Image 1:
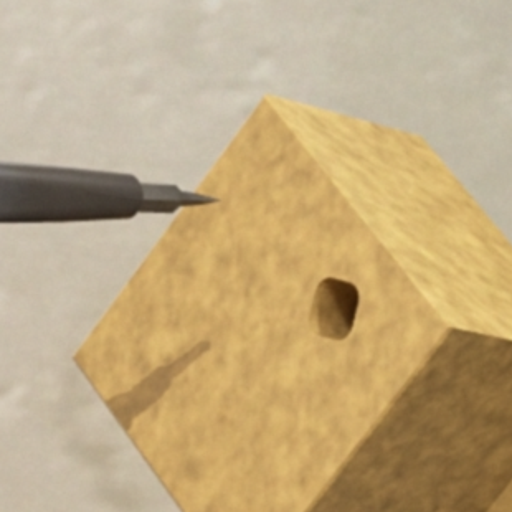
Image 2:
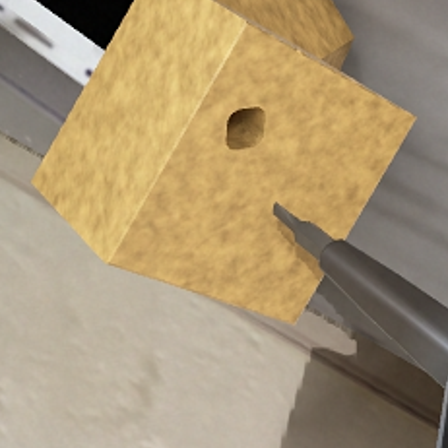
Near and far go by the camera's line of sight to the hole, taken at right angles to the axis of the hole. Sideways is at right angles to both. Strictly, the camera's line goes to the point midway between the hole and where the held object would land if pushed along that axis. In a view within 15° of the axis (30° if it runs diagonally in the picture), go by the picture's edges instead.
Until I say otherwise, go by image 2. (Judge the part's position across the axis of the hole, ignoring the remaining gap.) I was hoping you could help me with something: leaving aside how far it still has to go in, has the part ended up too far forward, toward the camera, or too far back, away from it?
forward

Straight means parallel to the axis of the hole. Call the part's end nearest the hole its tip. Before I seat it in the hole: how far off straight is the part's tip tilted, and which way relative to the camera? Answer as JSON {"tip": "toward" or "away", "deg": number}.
{"tip": "toward", "deg": 11.7}

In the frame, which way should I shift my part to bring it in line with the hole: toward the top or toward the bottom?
top
